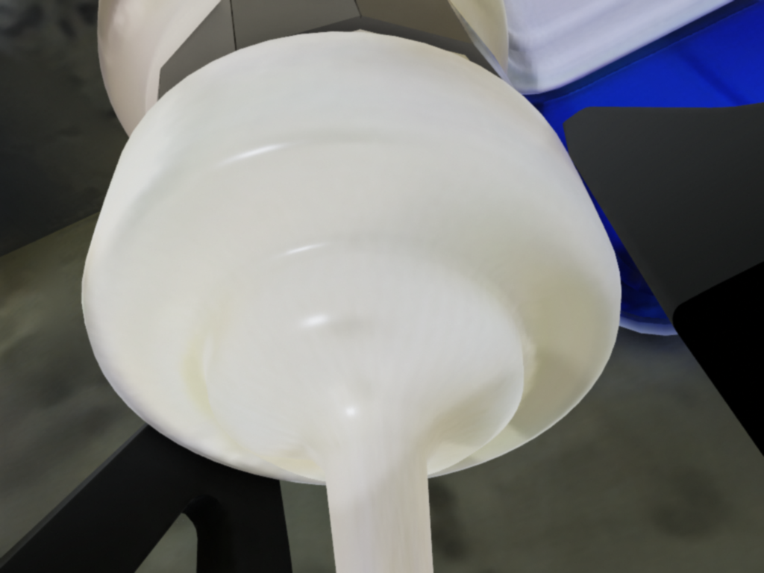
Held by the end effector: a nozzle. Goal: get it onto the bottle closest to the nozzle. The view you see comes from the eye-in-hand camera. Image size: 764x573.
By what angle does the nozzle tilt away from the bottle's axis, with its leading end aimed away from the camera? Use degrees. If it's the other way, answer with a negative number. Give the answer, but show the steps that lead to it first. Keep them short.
If it were straight, the nozzle would be seen about 47° from end-on
It's seen about 41° from end-on
Its tail end leans 47 - 41 = 6° closer to the camera, so its leading end points farther from the camera
So: 6

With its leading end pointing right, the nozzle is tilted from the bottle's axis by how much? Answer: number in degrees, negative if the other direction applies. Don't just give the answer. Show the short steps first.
Leading end at [357, 251]
30 mm back along its center line: [378, 473]
If it were straight, that would be at [417, 482]
The difference has a component of 34.4 px left
At about 11.14 px/mm, that's 34.4 / 11.14 = 3.1 mm
Its tail end leans asin(3.1 / 30) = 6° that way, so its leading end points right
So: 6

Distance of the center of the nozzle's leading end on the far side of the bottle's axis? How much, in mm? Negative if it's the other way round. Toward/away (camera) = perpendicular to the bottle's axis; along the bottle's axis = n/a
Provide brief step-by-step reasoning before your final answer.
Leading end at [357, 251], bottle at [351, 206]
Gap along the axis ≈ 8.3 mm
Pushed straight on, it lands at [346, 206]
Its miss has a component of 0.8 px closer to the camera
Scale that way ≈ 5.67 px/mm
Offset = 0.8 / 5.67 = 0.1 mm
So: -0.1

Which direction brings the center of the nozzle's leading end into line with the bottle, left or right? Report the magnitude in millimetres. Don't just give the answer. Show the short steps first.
Leading end at [357, 251], bottle at [351, 206]
Gap along the axis ≈ 8.3 mm
Pushed straight on, it lands at [346, 206]
Its miss has a component of 5.0 px left
Scale that way ≈ 7.64 px/mm
Offset = 5.0 / 7.64 = 0.7 mm
So: 0.7 mm right

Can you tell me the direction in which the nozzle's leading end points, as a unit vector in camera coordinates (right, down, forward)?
[-0.09, -0.69, 0.72]

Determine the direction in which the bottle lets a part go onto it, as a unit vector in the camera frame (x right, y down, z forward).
[-0.21, -0.74, 0.64]

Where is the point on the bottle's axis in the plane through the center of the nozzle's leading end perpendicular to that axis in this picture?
[362, 250]
